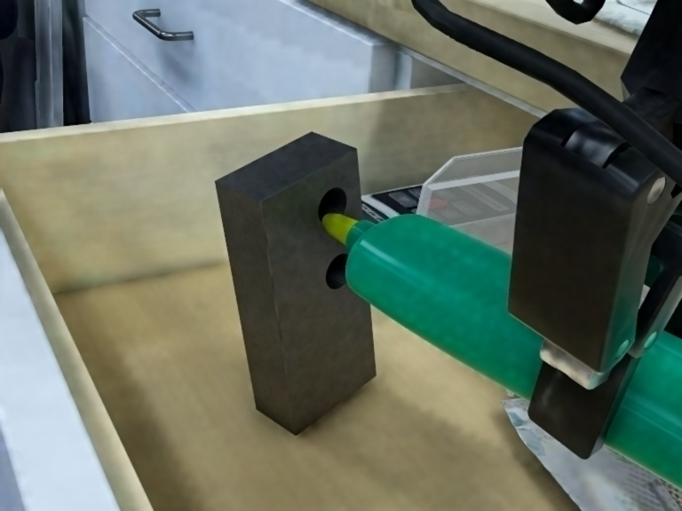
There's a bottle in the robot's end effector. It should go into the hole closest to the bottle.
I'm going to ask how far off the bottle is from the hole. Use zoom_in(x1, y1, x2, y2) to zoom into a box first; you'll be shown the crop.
zoom_in(250, 140, 420, 310)
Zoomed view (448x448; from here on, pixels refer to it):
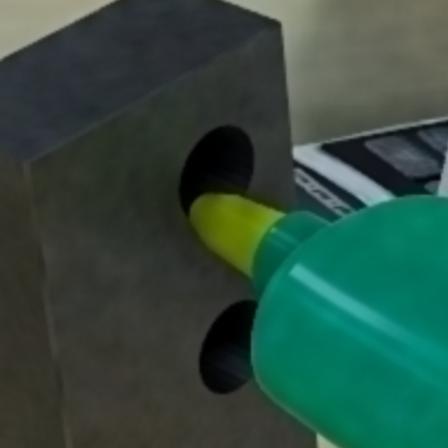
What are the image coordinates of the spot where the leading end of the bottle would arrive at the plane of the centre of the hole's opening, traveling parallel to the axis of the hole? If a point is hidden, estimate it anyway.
(191, 205)
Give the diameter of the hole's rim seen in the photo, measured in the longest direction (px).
106
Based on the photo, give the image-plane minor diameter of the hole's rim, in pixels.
68
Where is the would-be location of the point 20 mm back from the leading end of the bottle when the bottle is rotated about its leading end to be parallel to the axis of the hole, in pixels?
(303, 256)
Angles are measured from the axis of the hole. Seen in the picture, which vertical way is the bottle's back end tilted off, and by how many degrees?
Down, 3°
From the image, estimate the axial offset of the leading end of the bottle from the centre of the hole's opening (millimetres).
2.0
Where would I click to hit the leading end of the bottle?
(201, 209)
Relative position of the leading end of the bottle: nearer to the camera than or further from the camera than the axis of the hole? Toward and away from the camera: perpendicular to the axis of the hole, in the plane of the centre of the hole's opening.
Nearer
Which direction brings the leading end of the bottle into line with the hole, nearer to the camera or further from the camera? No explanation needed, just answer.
Further
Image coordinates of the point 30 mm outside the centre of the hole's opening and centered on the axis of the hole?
(373, 243)
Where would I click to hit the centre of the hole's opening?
(217, 175)
